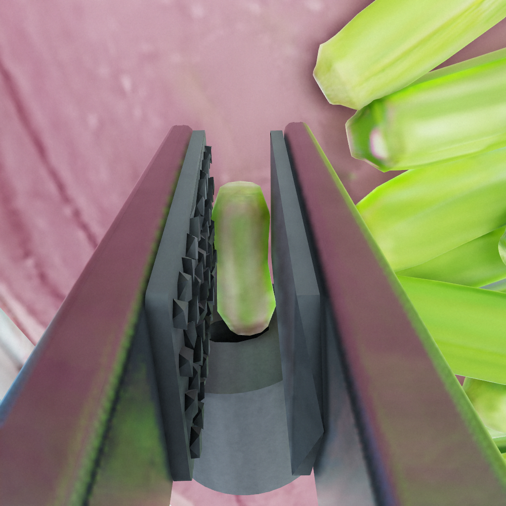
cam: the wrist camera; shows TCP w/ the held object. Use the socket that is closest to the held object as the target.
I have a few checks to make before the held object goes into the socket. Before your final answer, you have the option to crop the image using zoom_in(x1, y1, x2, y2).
zoom_in(90, 110, 360, 380)
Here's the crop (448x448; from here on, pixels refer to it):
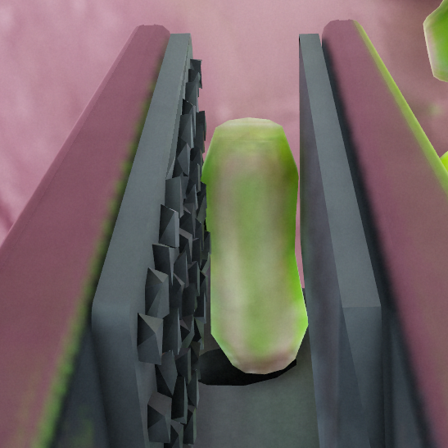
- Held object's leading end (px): (263, 356)
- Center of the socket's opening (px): (241, 364)
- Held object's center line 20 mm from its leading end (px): (247, 224)
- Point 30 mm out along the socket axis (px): (210, 144)
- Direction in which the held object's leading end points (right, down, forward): [0.08, 0.80, 0.59]
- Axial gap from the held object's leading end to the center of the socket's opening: 1.1 mm
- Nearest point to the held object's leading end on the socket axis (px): (240, 357)
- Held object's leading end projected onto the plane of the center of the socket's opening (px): (264, 363)
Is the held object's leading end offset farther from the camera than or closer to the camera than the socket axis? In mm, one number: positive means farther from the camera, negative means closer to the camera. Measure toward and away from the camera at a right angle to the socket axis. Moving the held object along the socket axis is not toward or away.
-0.6
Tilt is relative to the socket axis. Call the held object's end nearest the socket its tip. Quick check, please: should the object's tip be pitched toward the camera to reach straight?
Yes
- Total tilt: 5°
